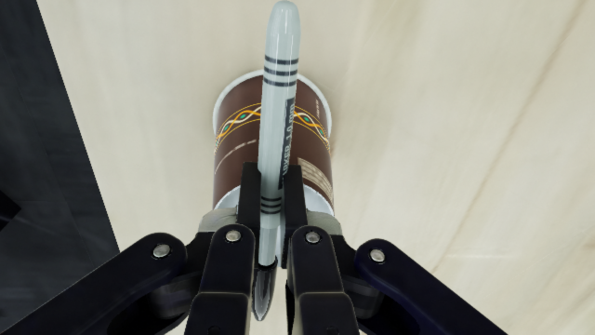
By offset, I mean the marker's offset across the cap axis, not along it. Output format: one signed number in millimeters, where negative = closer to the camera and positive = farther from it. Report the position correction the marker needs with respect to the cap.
1.9
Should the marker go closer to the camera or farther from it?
Farther
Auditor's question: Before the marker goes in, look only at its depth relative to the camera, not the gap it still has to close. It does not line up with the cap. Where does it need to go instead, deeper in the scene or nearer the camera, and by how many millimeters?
Deeper in the scene, 1.9 mm
